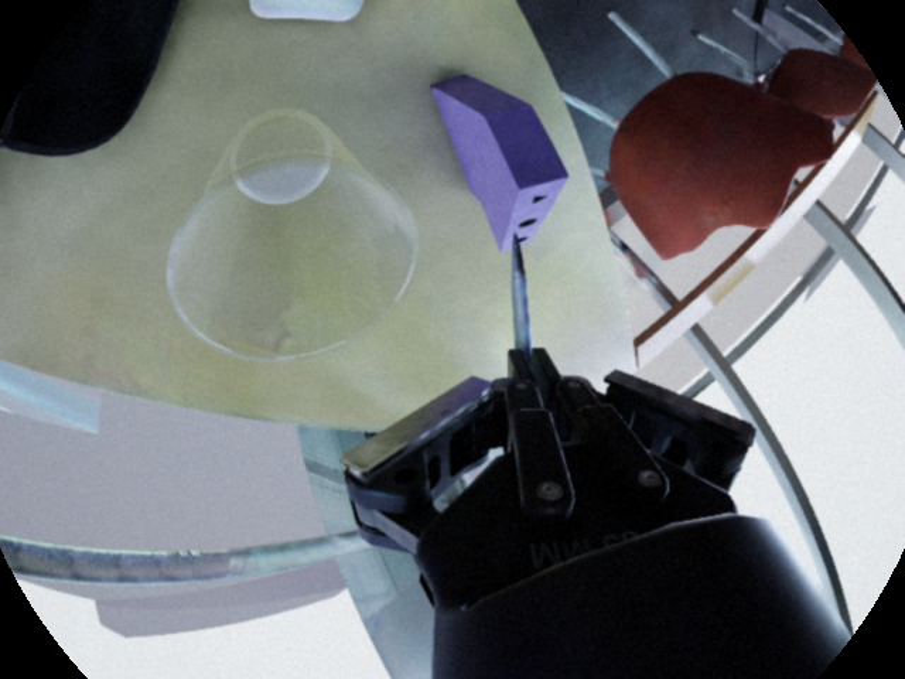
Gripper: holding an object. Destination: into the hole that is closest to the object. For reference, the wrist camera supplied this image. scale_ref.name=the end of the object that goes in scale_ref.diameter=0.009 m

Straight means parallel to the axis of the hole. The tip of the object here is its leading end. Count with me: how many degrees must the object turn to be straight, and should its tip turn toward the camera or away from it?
17 degrees, toward the camera.

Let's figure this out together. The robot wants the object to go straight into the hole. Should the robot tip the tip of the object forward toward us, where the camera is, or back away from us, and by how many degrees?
Forward toward us, 17 degrees.

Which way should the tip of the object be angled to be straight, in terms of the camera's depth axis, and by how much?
Toward the camera, 17°

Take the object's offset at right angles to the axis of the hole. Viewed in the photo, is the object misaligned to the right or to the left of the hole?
Left

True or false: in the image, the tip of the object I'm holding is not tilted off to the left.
True
